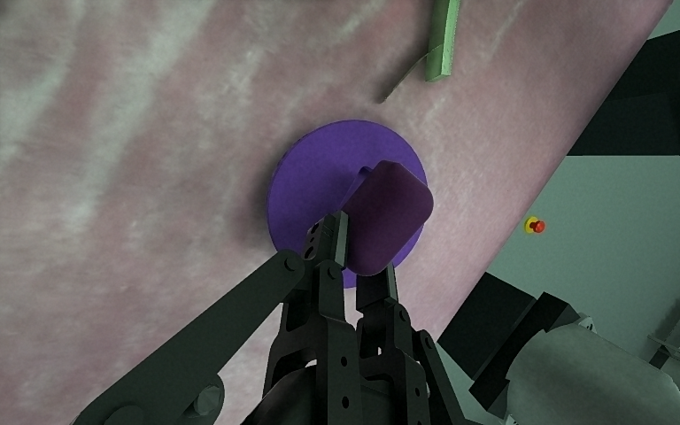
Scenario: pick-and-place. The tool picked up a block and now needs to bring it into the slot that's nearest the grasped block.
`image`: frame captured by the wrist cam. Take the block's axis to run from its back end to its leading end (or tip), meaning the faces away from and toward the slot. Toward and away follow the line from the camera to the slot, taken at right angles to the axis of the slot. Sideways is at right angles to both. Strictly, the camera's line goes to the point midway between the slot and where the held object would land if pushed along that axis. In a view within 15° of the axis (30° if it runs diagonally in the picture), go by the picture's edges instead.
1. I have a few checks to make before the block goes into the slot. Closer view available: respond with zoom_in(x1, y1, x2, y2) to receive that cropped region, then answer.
zoom_in(280, 90, 500, 310)
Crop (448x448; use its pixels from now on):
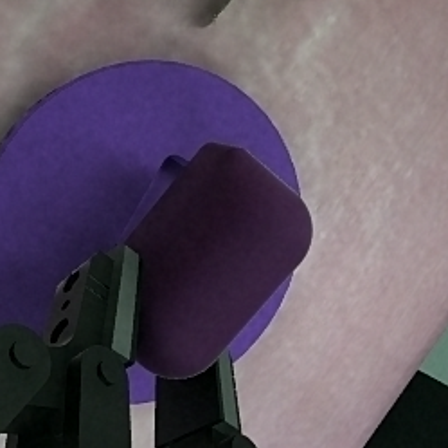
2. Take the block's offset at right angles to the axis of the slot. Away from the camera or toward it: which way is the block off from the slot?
toward
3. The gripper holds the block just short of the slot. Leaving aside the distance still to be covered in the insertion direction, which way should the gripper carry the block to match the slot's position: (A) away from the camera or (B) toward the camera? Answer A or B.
A
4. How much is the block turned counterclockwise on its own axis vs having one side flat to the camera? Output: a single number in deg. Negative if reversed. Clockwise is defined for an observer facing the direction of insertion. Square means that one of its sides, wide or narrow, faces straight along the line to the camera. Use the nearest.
+1
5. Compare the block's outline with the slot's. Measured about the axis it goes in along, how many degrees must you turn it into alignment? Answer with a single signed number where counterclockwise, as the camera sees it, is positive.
+8 degrees
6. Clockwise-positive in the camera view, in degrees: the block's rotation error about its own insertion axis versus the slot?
8°
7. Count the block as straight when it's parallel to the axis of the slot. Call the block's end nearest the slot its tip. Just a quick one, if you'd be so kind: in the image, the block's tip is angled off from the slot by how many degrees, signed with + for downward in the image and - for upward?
-5°
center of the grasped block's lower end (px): (173, 244)
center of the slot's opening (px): (156, 246)
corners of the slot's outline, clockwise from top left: (170, 149), (228, 189), (142, 336), (79, 306)
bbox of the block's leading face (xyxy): [76, 134, 267, 342]
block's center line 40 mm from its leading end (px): (233, 294)
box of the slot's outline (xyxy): [79, 149, 228, 336]
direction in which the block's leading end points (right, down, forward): [-0.25, -0.30, 0.92]
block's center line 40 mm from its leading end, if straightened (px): (242, 281)
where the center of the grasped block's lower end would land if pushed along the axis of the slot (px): (145, 229)
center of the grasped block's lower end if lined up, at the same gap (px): (185, 264)
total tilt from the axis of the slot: 5°
